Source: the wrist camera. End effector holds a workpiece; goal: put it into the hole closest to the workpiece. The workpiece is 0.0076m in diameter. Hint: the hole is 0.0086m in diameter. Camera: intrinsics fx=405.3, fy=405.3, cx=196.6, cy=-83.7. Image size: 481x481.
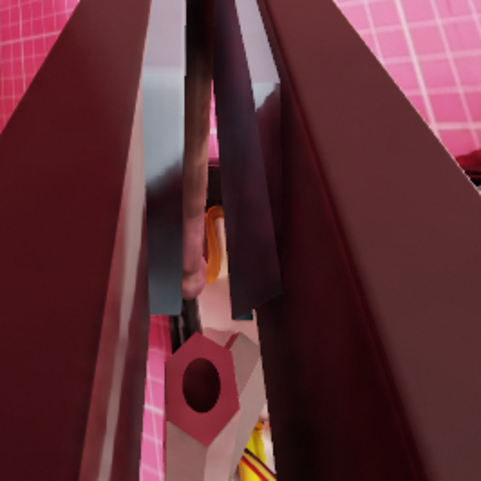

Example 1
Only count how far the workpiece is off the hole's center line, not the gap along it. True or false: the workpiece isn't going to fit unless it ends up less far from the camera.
True
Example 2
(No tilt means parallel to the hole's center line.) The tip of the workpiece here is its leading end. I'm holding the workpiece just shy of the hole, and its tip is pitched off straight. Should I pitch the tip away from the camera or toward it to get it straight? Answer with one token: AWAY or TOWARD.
AWAY
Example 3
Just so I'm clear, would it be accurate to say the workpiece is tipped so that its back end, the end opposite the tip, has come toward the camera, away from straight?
No
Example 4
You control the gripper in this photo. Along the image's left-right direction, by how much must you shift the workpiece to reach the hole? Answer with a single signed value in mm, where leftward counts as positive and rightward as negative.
-5 mm
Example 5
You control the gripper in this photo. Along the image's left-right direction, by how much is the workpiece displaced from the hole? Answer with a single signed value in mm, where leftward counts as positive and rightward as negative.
+5 mm
